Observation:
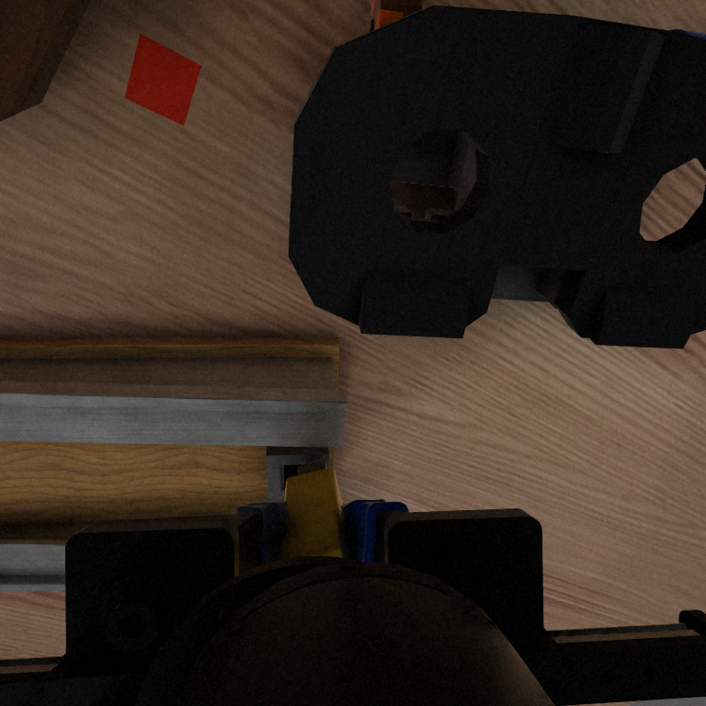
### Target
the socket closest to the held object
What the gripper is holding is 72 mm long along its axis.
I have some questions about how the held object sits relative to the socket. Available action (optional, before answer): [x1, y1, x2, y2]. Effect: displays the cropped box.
[190, 420, 400, 630]
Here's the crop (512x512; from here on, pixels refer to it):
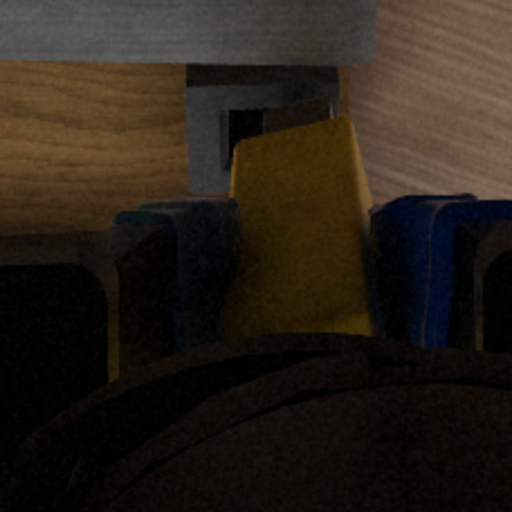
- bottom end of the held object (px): (303, 125)
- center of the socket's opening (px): (263, 140)
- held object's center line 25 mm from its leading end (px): (305, 197)
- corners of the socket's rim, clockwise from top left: (221, 112), (304, 109), (302, 166), (223, 169)
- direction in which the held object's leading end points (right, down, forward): [-0.09, -0.23, 0.97]
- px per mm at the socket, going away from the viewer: 3.8
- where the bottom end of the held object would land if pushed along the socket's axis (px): (302, 108)
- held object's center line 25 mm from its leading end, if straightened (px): (309, 236)
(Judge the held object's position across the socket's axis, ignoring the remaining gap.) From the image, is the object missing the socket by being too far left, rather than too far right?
No
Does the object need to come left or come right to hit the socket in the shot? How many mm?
Left, 7 mm
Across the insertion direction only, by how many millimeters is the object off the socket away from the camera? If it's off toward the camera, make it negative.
-7 mm
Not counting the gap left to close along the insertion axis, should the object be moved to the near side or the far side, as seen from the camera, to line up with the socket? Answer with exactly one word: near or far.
far
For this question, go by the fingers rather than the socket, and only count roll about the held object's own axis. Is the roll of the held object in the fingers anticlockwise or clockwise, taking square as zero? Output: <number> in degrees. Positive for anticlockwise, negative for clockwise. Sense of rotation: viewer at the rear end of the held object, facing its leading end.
12
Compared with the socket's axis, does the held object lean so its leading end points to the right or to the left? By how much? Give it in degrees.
1° right
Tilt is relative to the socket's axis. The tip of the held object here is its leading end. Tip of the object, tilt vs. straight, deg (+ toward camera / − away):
-18°
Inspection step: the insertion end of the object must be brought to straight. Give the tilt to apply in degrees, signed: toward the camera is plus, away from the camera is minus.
18°
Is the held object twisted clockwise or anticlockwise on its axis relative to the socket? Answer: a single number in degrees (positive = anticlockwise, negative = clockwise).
14
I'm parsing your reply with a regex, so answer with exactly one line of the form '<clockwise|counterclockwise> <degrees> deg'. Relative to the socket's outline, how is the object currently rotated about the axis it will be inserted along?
counterclockwise 14 deg
